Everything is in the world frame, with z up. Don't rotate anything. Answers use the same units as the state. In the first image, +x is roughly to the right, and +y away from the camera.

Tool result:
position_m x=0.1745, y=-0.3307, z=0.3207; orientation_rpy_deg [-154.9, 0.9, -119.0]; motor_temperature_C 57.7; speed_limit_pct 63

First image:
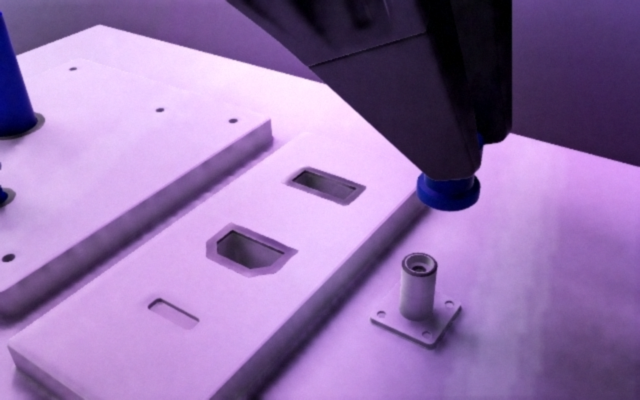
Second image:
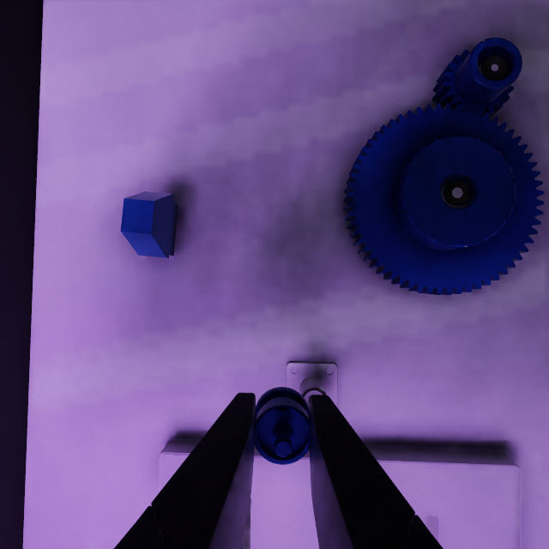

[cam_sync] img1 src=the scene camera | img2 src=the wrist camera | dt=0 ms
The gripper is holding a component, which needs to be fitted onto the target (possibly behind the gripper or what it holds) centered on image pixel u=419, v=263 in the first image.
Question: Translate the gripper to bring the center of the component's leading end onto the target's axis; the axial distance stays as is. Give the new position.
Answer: x=0.1687, y=-0.3386, z=0.3207
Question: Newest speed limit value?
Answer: 63%
